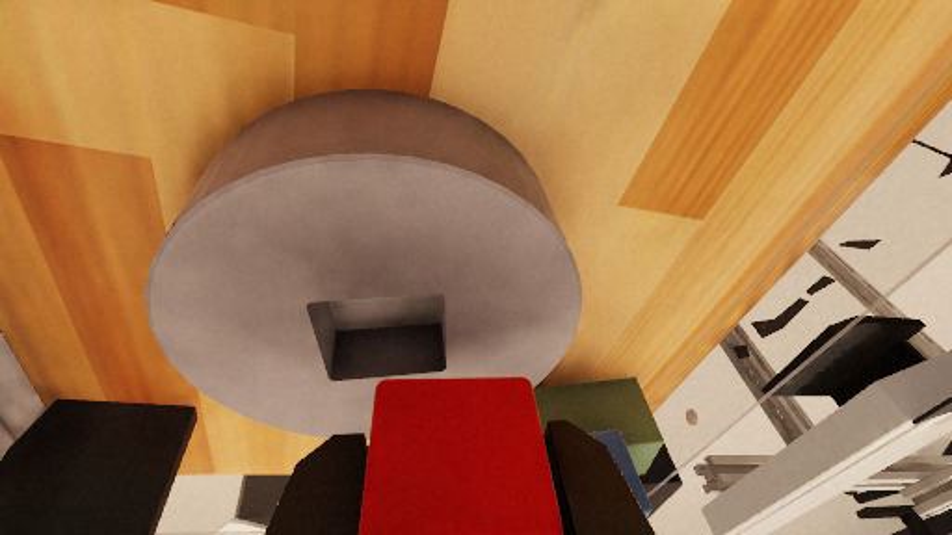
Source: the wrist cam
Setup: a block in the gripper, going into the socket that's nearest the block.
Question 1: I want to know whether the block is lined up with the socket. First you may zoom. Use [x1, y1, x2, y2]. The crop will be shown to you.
[250, 125, 660, 535]
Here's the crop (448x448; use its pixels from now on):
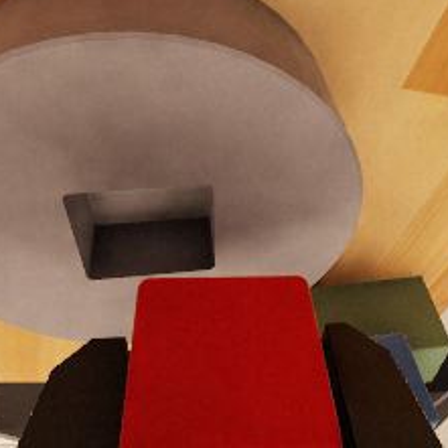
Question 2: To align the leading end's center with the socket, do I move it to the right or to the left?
Left
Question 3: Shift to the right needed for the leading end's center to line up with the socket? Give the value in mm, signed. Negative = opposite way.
-15.0
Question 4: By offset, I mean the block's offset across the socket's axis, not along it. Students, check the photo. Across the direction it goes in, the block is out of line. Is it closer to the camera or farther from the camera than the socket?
Closer
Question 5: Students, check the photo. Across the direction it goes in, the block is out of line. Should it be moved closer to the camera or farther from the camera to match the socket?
Farther
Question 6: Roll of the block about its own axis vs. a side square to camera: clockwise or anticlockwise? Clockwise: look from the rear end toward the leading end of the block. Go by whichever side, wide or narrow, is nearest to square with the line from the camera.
Clockwise
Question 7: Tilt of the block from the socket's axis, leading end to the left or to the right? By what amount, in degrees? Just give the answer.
Right, 4°
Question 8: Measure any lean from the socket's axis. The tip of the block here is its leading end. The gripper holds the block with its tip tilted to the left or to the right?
The tip is tilted to the right.
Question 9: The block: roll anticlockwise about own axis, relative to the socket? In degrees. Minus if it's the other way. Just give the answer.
-2
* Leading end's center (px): (221, 319)
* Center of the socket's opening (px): (146, 235)
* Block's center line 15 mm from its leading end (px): (224, 398)
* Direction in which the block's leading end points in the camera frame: [-0.07, -0.65, 0.76]
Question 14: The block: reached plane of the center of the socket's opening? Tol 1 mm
No
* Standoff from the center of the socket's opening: 22.9 mm
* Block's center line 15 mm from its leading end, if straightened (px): (229, 398)
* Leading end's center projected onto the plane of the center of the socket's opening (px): (212, 228)
